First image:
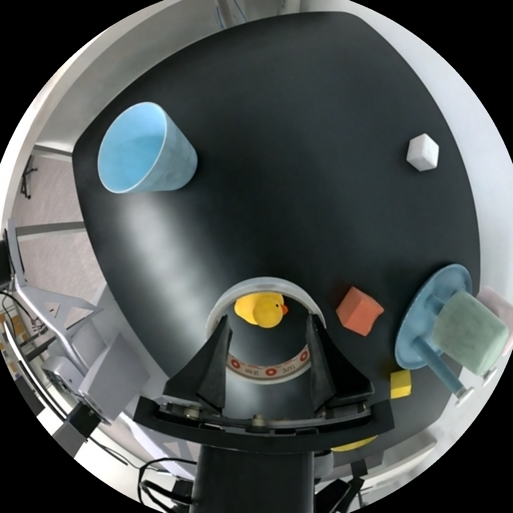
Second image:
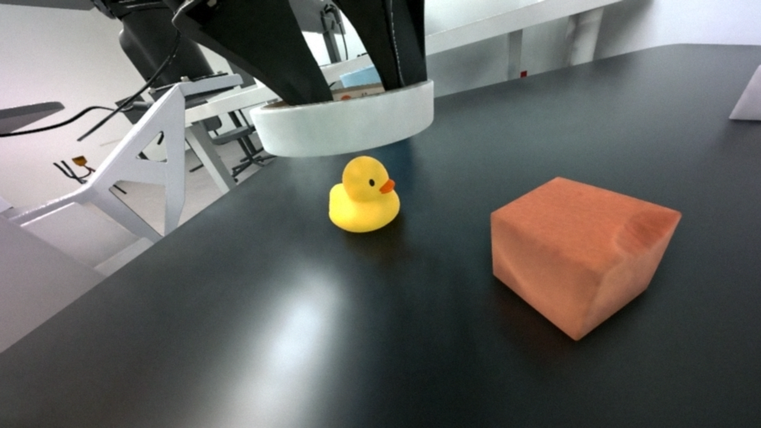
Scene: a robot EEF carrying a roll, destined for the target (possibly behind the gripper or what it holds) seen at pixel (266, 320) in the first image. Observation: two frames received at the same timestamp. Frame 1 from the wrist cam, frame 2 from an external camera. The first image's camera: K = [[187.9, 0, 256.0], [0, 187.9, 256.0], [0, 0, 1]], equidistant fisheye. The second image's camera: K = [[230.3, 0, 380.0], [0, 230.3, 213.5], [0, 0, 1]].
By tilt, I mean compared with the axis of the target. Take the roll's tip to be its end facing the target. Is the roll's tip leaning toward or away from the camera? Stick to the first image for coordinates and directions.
It's leaning away from the camera.
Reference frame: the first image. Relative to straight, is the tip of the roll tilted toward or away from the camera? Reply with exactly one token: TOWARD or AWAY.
AWAY
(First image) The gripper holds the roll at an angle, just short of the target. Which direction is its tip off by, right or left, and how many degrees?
Left, 4 degrees
